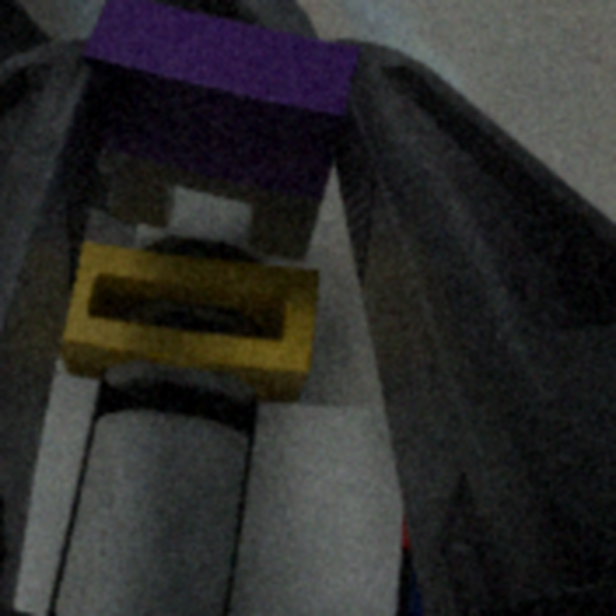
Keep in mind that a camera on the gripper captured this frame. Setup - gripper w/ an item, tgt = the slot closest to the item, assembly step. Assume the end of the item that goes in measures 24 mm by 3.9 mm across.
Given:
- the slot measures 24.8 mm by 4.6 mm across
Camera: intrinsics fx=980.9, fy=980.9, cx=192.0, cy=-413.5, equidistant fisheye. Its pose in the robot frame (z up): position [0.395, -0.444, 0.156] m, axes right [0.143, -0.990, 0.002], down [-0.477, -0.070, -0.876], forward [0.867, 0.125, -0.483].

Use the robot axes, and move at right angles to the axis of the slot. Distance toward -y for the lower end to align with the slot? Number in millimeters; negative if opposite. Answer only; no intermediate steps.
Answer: -2
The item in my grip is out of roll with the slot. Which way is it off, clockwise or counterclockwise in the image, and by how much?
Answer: Clockwise, by 8°.
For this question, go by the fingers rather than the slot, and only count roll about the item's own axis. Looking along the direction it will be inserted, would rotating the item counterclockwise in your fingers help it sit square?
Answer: Yes
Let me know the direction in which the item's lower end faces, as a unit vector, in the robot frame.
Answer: [0.00, 0.01, -1.00]
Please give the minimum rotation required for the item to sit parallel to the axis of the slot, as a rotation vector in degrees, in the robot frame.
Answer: [-1, 0, 0]
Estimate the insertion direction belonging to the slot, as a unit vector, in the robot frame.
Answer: [0.00, 0.00, -1.00]
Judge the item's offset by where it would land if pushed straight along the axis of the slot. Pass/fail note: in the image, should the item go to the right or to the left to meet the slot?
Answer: To the left
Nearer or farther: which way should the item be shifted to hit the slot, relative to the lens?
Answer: Nearer
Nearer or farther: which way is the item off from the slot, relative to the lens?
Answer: Farther
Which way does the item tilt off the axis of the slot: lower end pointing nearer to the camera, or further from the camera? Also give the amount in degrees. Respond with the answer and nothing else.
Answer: 0°
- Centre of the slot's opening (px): [188, 309]
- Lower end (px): [209, 235]
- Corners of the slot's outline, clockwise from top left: [96, 273], [289, 297], [284, 341], [86, 316]
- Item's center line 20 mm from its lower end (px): [214, 165]
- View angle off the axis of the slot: 19°
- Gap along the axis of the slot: 9 mm
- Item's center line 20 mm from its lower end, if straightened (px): [212, 165]
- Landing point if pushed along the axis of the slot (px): [208, 262]
